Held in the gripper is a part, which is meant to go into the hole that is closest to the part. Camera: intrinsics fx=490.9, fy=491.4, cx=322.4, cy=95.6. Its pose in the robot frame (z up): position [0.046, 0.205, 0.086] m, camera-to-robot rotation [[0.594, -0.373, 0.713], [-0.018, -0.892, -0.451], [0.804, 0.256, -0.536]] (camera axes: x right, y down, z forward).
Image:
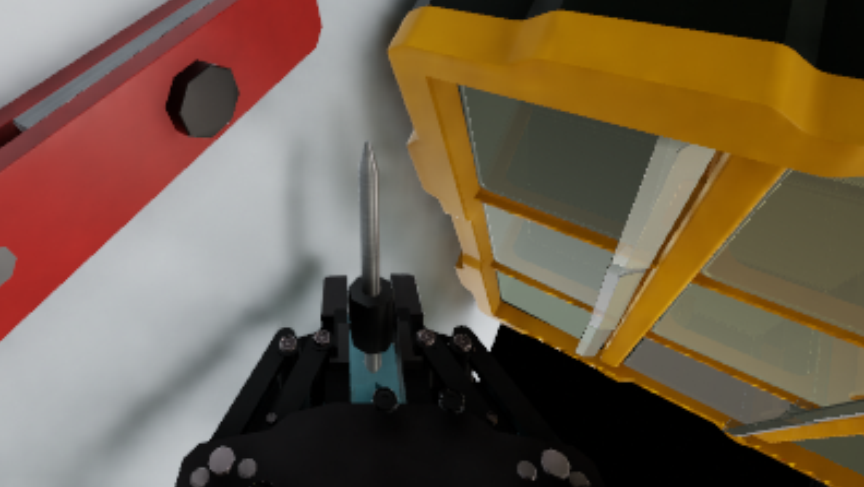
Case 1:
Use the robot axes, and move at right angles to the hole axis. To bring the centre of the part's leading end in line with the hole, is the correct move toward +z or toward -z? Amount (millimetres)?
2.7 mm +z
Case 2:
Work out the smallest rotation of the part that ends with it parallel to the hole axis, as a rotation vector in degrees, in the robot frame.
[5, 0, 7]
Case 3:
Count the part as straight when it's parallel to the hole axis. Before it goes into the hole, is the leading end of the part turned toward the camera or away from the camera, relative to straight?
toward
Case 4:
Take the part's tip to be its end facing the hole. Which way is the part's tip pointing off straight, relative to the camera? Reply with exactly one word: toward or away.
toward
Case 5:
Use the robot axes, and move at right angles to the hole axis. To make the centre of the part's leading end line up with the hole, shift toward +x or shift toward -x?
-x
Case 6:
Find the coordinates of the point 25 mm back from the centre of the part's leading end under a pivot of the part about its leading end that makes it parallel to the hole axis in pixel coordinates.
(372, 323)
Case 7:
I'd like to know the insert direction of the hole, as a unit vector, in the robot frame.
[0.06, -1.00, 0.00]
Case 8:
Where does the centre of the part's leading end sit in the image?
(372, 369)
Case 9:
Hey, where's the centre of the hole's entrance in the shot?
(371, 408)
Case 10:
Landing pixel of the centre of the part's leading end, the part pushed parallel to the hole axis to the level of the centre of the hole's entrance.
(373, 389)
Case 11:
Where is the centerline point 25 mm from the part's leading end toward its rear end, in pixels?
(371, 313)
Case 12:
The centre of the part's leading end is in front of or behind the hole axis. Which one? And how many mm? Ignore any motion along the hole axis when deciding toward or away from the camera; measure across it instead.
6.4 mm behind
